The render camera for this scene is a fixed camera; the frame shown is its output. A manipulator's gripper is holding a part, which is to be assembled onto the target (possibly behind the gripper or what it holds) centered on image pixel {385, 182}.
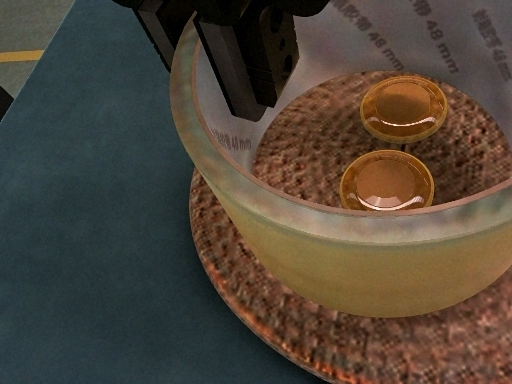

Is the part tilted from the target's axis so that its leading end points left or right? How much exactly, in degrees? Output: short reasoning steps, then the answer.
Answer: Leading end at [374, 168]
50 mm back along its center line: [375, 48]
If it were straight, that would be at [364, 41]
The difference has a component of 10.6 px right
At about 4.93 px/mm, that's 10.6 / 4.93 = 2.2 mm
Its back end leans asin(2.2 / 50) = 3° that way, so its leading end points left
Answer: left, 3°
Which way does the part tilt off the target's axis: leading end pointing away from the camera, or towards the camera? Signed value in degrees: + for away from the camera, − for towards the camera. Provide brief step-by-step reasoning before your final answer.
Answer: If it were straight, the part would be seen about 33° from end-on
It's seen about 30° from end-on
Its back end leans 33 - 30 = 3° towards the camera, so its leading end points away from the camera
Answer: 3
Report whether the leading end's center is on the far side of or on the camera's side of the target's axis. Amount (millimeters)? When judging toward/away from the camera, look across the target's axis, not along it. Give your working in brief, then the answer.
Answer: Leading end at [374, 168], target at [385, 182]
Gap along the axis ≈ 12.4 mm
Pushed straight on, it lands at [375, 189]
Its miss has a component of 6.3 px towards the camera
Scale that way ≈ 2.63 px/mm
Offset = 6.3 / 2.63 = 2.4 mm
Answer: camera's side, 2.4 mm
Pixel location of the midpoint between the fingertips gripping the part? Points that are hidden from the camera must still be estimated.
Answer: [234, 72]
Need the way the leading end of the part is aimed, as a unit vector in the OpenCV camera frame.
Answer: [0.22, 0.46, 0.86]
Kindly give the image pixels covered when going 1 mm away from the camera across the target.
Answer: 2.6
